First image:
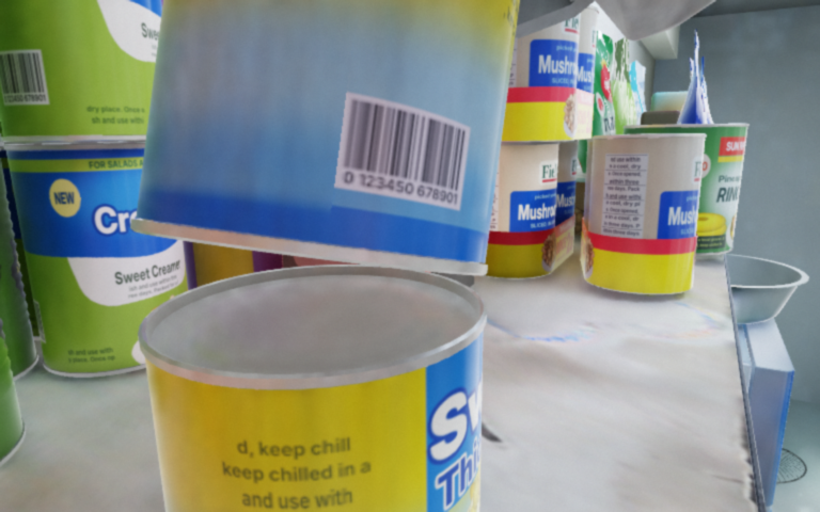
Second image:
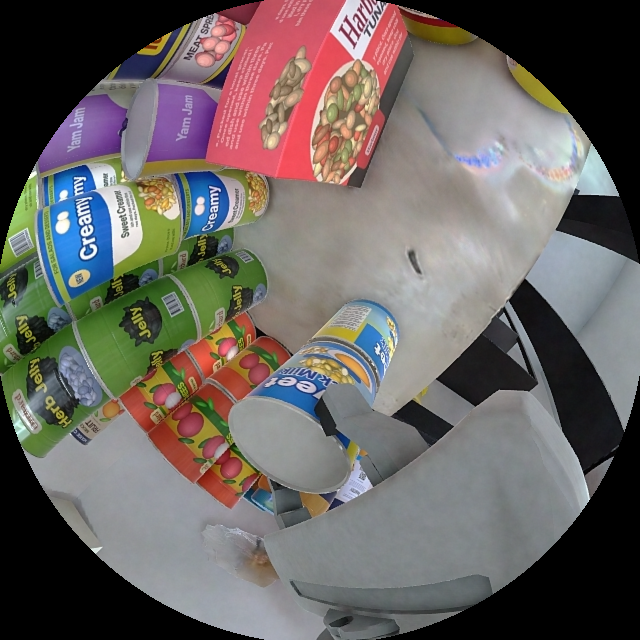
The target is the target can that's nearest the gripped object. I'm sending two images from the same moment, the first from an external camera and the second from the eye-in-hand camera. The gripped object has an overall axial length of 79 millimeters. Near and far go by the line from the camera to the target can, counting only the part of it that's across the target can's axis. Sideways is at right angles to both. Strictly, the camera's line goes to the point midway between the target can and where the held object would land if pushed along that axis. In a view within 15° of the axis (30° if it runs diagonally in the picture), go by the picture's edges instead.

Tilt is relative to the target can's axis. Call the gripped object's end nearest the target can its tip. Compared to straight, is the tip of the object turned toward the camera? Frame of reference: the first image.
Yes
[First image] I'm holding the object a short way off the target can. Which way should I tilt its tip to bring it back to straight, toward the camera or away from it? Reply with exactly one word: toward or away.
away
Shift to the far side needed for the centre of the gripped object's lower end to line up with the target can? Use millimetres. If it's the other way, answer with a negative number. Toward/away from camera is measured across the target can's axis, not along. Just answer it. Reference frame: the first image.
0
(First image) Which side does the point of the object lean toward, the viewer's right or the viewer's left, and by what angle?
The viewer's left, 10°
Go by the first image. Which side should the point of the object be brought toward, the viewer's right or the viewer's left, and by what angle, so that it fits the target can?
The viewer's right, 10°
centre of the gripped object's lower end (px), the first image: (318, 253)
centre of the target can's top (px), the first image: (320, 303)
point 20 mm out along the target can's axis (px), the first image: (315, 217)
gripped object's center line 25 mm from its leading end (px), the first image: (332, 141)
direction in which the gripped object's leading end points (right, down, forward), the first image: [-0.13, 0.99, 0.01]
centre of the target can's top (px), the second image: (336, 375)
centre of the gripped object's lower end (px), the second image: (330, 384)
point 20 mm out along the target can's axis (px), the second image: (325, 390)
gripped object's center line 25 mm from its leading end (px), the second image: (318, 401)
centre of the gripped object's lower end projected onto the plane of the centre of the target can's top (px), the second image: (336, 375)
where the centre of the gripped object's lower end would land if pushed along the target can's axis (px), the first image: (321, 303)
